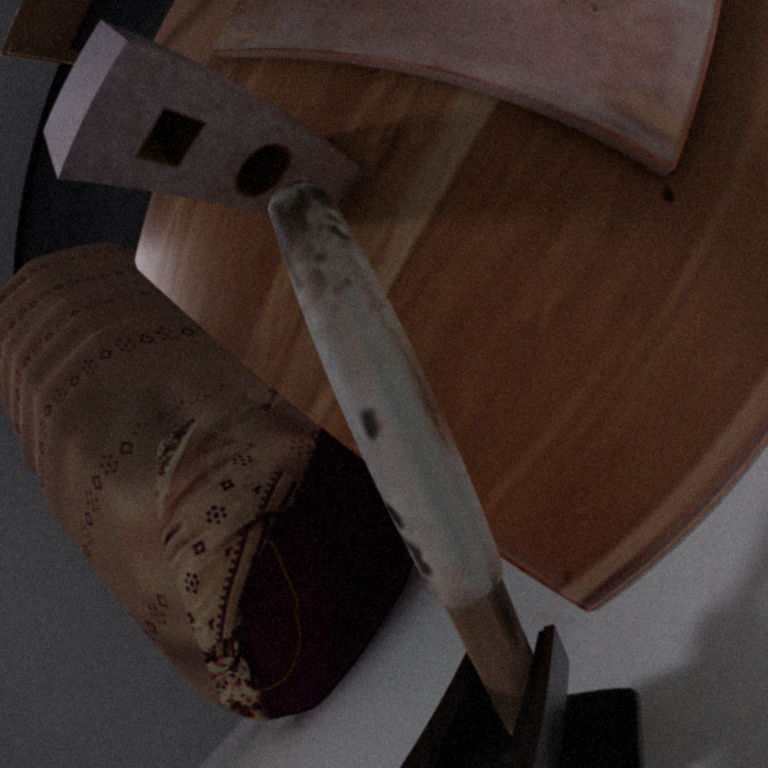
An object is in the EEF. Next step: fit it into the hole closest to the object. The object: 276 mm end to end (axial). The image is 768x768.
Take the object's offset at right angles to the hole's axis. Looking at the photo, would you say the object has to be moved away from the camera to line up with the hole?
Yes
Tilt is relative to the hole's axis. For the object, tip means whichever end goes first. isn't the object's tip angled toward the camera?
no
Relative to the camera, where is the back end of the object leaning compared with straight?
Toward the camera
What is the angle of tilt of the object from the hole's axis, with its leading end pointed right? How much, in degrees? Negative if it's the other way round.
15
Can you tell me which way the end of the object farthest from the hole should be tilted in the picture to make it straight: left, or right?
Right
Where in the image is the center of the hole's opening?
(263, 170)
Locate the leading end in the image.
(295, 195)
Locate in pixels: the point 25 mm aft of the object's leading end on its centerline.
(317, 244)
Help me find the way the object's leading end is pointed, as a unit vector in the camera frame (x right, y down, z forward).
[-0.41, -0.90, 0.14]
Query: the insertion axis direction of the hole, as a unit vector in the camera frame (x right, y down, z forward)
[-0.65, -0.75, 0.08]
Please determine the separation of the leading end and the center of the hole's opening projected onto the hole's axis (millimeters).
29.6 mm
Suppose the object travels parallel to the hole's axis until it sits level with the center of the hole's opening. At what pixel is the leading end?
(256, 157)
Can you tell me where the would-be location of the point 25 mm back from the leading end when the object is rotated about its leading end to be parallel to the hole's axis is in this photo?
(335, 236)
